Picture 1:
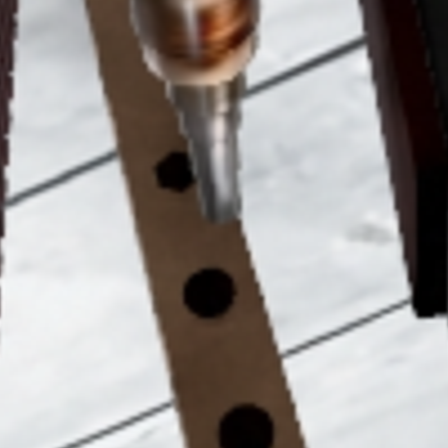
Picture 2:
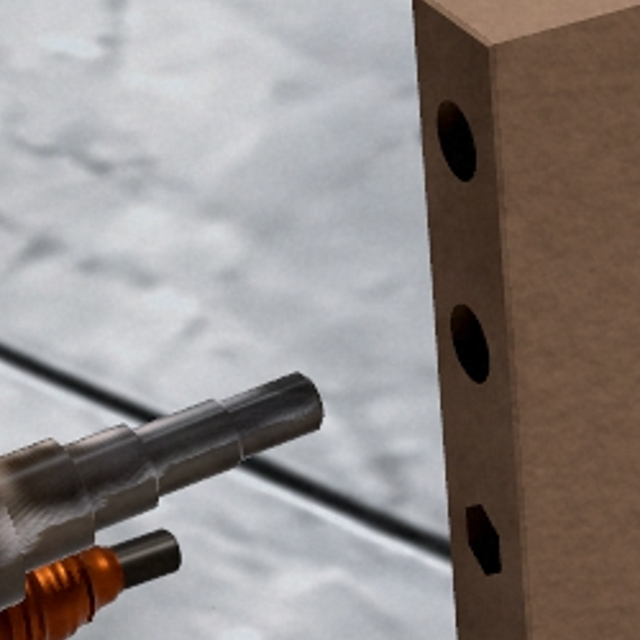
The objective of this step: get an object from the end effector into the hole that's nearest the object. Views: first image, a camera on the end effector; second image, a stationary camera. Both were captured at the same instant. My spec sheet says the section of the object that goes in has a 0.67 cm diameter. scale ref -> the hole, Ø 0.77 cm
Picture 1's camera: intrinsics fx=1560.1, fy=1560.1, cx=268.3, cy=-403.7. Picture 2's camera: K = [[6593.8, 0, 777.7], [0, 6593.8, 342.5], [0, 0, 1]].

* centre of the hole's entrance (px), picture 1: [209, 292]
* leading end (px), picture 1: [221, 209]
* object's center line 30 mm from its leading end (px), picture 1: [202, 55]
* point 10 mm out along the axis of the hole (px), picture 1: [203, 253]
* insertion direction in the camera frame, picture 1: [0.06, 0.81, 0.59]
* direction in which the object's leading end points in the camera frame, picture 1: [0.07, 0.86, 0.50]
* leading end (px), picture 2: [313, 398]
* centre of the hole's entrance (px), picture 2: [470, 343]
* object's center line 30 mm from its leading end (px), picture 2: [15, 513]
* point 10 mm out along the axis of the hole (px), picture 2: [373, 372]
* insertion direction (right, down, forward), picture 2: [0.86, -0.26, 0.43]
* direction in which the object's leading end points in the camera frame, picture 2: [0.87, -0.34, 0.37]
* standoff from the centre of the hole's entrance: 14.4 mm
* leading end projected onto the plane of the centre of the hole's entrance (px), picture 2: [452, 357]
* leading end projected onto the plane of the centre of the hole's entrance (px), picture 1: [229, 266]
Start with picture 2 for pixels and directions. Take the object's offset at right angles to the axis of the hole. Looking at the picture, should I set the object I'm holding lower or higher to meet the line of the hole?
higher
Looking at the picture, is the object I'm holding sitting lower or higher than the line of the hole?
lower
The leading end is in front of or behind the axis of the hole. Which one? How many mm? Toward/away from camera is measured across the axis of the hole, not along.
behind, 4.8 mm
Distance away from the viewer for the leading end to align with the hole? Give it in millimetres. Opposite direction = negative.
-4.8
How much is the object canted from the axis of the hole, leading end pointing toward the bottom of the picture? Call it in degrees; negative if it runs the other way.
-5
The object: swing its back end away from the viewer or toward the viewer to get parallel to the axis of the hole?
toward
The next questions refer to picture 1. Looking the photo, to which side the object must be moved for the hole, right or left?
Left
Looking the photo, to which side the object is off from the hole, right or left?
Right
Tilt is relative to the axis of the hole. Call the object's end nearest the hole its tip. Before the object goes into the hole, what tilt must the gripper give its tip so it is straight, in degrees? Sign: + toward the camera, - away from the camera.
-6°
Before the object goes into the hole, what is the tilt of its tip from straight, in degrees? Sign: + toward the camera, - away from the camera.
+6°
